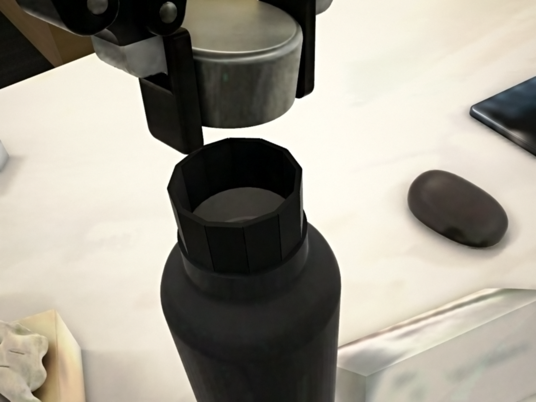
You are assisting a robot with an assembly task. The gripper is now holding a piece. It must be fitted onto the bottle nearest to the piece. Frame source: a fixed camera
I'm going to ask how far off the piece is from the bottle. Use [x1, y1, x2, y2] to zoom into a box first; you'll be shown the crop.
[70, 0, 380, 310]
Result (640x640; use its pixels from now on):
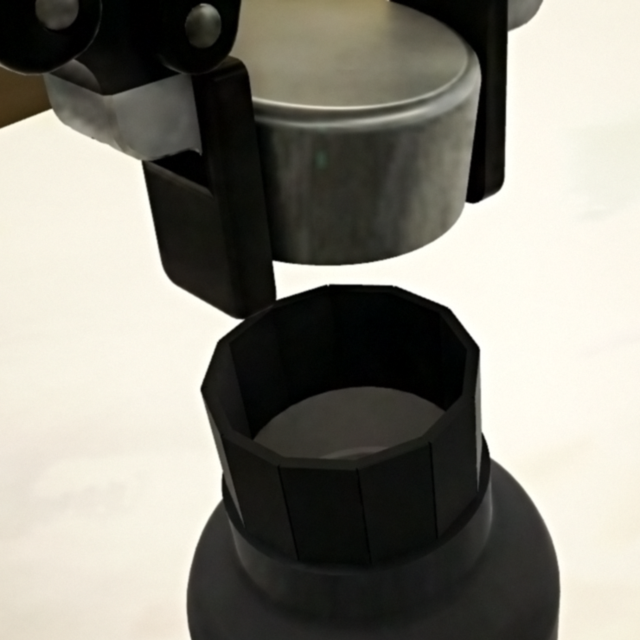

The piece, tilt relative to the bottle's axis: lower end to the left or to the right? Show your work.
Lower end at [316, 184]
20 mm back along its center line: [320, 68]
If it were straight, that would be at [299, 72]
The difference has a component of 20.8 px to the right
At about 6.48 px/mm, that's 20.8 / 6.48 = 3.2 mm
Its top leans asin(3.2 / 20) = 9° that way, so its lower end points to the left
=> left

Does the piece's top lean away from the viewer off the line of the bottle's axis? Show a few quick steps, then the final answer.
If it were straight, the piece would be seen about 58° from end-on
It's seen about 61° from end-on
Its top leans 61 - 58 = 3° away from the viewer, so its lower end points toward the viewer
=> yes

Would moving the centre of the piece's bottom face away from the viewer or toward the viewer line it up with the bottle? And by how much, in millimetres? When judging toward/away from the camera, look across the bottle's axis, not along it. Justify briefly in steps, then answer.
Lower end at [316, 184], bottle at [341, 367]
Gap along the axis ≈ 14.4 mm
Pushed straight on, it lands at [327, 254]
Its miss has a component of 113.3 px away from the viewer
Scale that way ≈ 3.75 px/mm
Offset = 113.3 / 3.75 = 30.2 mm
=> 30.2 mm toward
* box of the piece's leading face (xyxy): [165, 117, 464, 266]
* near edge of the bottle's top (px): [356, 469]
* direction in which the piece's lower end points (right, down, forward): [-0.08, 0.75, 0.65]
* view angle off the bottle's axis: 48°
